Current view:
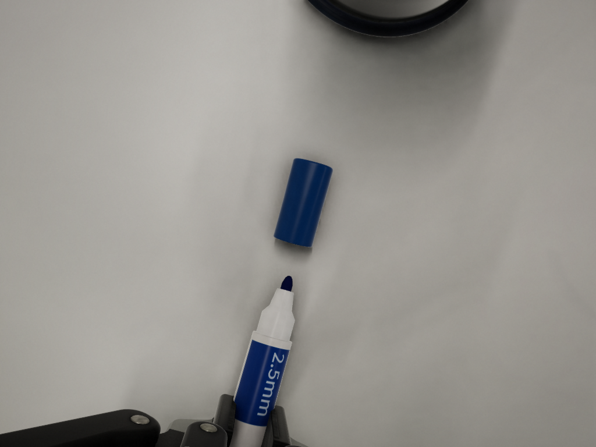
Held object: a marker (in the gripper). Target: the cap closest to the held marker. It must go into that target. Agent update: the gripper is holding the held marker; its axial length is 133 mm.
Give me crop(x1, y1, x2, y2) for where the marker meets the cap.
crop(240, 200, 410, 370)
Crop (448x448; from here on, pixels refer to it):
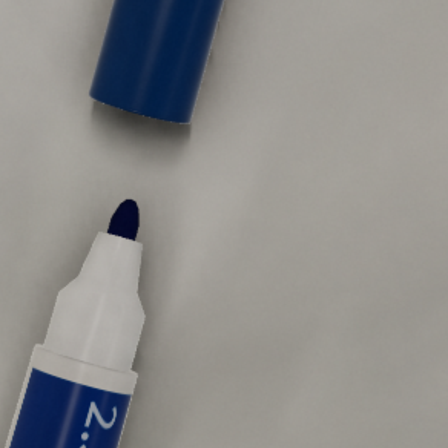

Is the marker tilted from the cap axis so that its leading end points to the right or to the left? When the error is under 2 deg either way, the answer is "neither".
neither

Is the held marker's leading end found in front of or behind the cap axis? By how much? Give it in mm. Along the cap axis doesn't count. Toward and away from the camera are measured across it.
Can't tell exactly from this view: probably between 11.0 mm in front and 0.0 mm. I'd look again from closer, or from another side.

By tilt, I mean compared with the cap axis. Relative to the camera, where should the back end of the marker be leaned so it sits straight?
Away from the camera

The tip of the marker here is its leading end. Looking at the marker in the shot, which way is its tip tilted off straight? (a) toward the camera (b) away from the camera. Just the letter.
b
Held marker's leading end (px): [131, 198]
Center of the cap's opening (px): [139, 109]
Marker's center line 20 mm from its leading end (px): [94, 331]
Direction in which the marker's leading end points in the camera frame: [0.27, -0.94, 0.20]
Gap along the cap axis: 12.9 mm
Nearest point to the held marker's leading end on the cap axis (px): [117, 190]
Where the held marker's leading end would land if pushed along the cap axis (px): [154, 116]
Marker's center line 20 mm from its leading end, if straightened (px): [96, 326]
